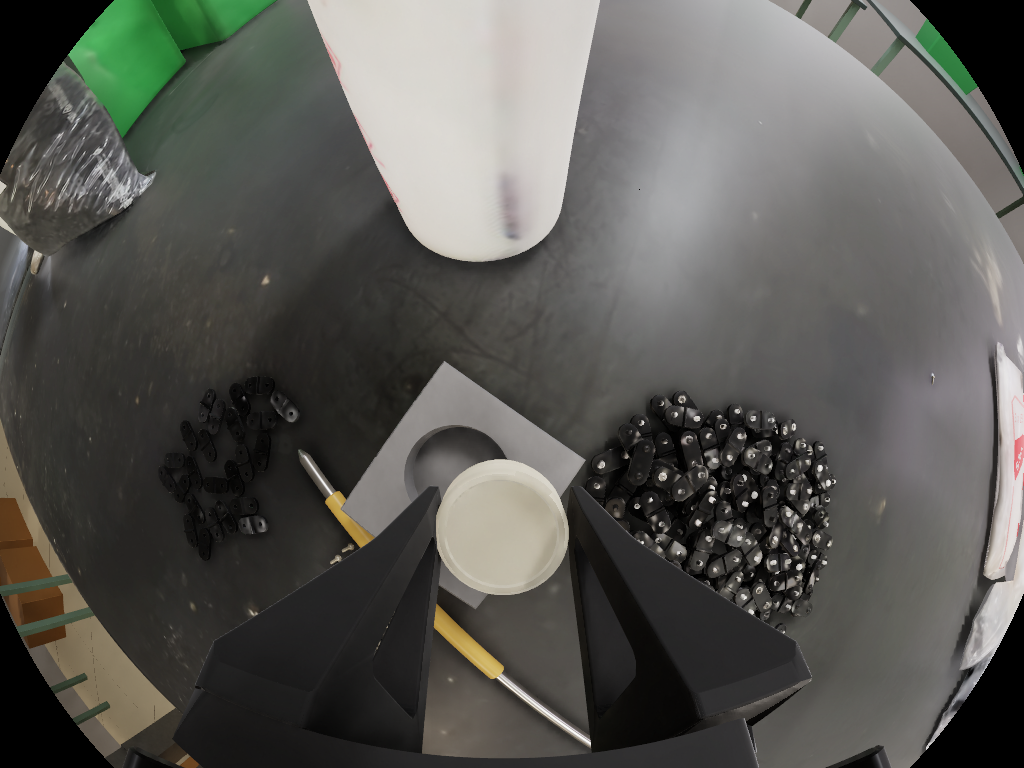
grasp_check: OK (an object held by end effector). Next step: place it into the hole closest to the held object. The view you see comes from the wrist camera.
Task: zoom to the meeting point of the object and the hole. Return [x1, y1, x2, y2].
[320, 330, 690, 700]
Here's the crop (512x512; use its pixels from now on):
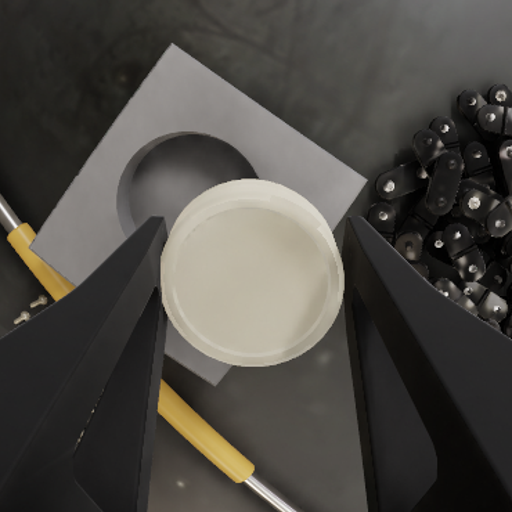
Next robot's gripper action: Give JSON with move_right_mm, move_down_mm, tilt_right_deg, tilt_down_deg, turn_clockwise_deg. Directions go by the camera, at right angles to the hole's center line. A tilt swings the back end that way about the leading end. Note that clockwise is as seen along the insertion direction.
{"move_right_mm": -18.7, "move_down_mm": -10.9, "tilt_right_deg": 0, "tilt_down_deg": -1, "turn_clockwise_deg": 0}
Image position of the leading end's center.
[252, 259]
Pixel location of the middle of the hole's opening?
[189, 205]
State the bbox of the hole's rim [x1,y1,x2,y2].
[116, 131, 264, 277]
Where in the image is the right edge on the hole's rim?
[265, 206]
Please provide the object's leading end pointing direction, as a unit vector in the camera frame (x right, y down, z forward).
[-0.01, 0.15, 0.99]
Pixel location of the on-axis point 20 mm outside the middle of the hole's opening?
[179, 211]
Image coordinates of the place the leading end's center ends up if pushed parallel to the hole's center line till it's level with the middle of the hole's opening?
[253, 243]
